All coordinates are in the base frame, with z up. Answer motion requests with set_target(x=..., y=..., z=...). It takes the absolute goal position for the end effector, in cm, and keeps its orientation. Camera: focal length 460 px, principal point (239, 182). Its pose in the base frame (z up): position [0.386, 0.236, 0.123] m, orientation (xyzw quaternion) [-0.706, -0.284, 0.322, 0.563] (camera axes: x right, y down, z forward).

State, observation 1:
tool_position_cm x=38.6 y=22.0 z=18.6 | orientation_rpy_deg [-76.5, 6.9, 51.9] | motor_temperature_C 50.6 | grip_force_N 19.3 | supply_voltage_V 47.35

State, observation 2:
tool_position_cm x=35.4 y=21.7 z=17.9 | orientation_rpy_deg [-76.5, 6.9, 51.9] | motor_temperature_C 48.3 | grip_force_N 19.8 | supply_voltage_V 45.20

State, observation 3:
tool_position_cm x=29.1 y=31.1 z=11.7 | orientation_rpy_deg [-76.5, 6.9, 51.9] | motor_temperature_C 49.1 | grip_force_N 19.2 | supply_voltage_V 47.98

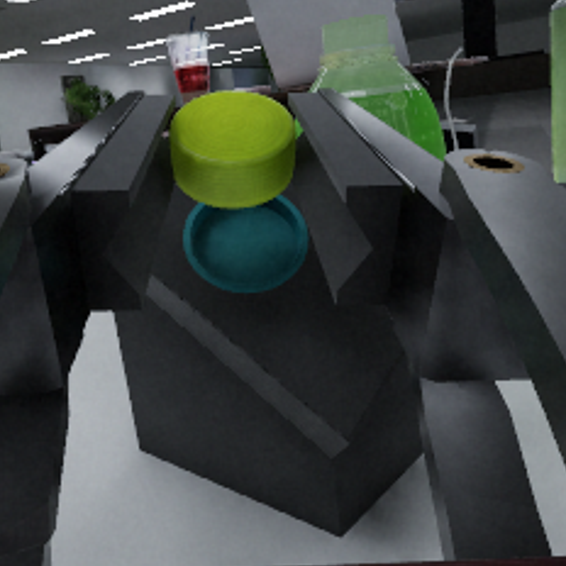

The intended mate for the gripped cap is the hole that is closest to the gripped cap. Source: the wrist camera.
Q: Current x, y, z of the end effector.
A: x=29.1 y=31.1 z=11.7
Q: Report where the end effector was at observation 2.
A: x=35.4 y=21.7 z=17.9
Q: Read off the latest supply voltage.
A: 47.98 V
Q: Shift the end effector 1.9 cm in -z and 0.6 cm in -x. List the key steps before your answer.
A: Now at x=29.1 y=31.1 z=11.7
Move by x=-0.6 y=0.0 z=-1.9
x: 29.1 - 0.6 = 28.5
y: 31.1 + 0.0 = 31.1
z: 11.7 - 1.9 = 9.8
Final answer: set_target(x=28.5, y=31.1, z=9.8)
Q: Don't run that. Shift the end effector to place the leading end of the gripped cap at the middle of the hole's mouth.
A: set_target(x=27.6, y=32.4, z=9.3)
